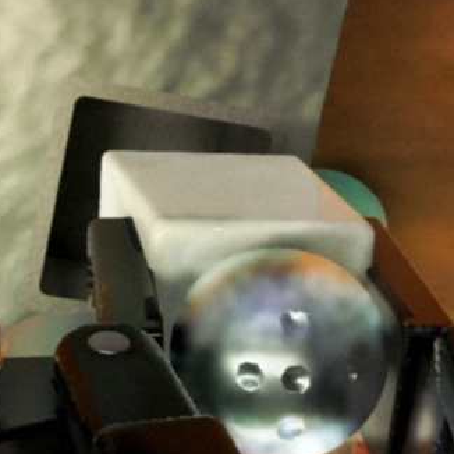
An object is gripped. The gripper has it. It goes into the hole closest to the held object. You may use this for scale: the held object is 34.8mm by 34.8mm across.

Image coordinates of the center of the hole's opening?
(155, 212)

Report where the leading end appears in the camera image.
(195, 249)

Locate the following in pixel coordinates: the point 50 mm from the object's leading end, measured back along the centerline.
(248, 318)

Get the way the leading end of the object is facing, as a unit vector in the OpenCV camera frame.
[-0.01, -0.17, 0.98]

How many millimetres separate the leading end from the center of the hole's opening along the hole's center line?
15.6 mm

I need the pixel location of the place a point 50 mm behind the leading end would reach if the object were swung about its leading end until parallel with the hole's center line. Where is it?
(287, 333)

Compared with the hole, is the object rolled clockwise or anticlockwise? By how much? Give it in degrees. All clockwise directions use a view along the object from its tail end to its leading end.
anticlockwise, 9°

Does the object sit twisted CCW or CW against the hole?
It sits twisted 9° CCW.

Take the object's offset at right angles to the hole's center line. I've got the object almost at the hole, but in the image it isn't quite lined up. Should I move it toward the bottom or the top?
top

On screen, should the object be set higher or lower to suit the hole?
higher

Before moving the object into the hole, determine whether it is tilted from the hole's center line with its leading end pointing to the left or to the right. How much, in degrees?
right, 6°

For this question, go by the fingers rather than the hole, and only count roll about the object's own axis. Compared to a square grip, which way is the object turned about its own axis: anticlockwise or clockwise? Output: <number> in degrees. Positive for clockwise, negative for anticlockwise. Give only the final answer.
2

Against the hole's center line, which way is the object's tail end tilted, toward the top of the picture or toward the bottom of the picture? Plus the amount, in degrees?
up, 3°

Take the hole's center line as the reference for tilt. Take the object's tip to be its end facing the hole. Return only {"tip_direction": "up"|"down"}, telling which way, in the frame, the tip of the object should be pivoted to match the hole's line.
{"tip_direction": "up"}

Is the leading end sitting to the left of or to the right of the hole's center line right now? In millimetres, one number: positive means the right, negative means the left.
4.0

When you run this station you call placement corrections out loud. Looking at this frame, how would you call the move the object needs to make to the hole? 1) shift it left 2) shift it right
1

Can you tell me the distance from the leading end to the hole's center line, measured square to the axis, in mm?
5.5 mm
